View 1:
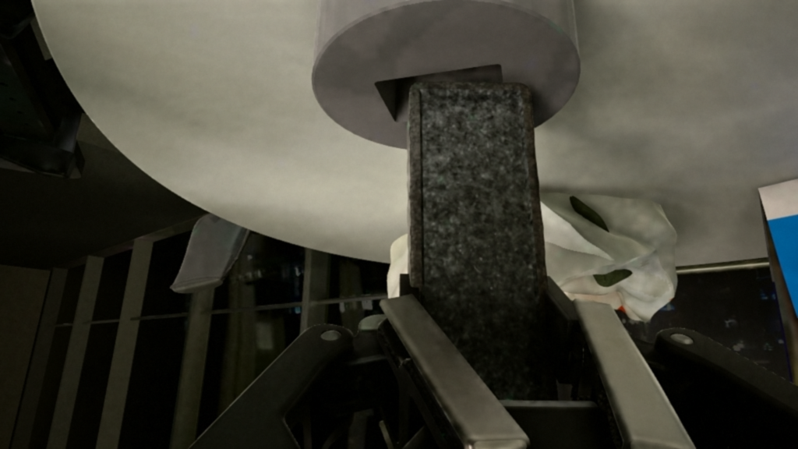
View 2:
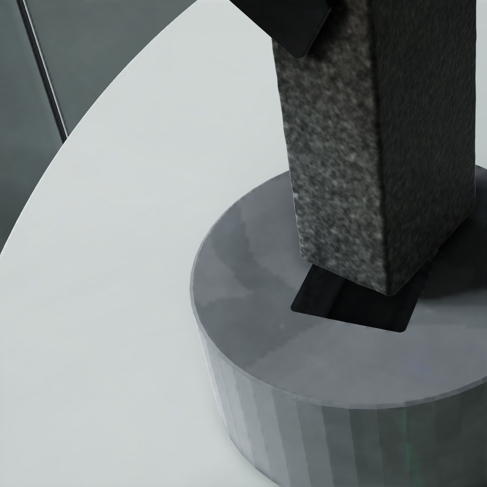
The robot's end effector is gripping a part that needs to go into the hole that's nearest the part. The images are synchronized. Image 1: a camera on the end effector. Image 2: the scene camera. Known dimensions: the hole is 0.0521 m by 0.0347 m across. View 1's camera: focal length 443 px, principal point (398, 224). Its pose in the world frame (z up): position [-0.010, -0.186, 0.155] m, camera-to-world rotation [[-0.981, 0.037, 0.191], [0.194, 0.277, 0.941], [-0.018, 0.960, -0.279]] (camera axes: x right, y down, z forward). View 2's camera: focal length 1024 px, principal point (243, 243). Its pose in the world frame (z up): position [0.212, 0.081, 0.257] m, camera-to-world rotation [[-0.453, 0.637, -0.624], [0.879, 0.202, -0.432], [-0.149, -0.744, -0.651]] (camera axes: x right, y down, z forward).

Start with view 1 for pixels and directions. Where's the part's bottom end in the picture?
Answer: (463, 101)
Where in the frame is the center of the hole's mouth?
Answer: (442, 96)
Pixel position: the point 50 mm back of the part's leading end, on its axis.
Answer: (468, 211)
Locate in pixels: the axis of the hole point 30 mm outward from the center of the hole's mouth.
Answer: (442, 159)
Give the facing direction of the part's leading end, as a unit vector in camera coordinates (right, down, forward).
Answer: [0.00, -0.96, 0.28]
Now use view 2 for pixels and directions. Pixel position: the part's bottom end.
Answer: (389, 237)
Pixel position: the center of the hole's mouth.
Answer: (373, 261)
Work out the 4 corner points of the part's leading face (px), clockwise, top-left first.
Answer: (303, 263), (387, 182), (474, 212), (392, 301)
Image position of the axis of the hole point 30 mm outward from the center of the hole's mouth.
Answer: (365, 182)
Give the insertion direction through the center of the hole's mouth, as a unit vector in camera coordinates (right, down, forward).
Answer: [0.15, 0.74, 0.65]
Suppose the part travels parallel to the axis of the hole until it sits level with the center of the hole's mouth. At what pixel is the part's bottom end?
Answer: (390, 243)
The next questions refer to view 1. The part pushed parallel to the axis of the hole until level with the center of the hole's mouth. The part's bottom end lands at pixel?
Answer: (463, 96)
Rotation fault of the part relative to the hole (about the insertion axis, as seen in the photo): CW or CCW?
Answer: CW
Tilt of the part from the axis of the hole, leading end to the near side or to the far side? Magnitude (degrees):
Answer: 0°
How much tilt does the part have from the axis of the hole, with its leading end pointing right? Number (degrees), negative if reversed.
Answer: -1
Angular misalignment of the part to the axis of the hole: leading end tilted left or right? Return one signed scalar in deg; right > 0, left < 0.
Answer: -1
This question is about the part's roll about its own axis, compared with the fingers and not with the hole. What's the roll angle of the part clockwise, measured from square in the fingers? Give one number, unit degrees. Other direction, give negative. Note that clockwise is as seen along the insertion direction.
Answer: 0
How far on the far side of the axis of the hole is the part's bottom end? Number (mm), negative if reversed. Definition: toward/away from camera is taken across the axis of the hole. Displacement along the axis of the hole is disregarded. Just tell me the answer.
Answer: 1.3
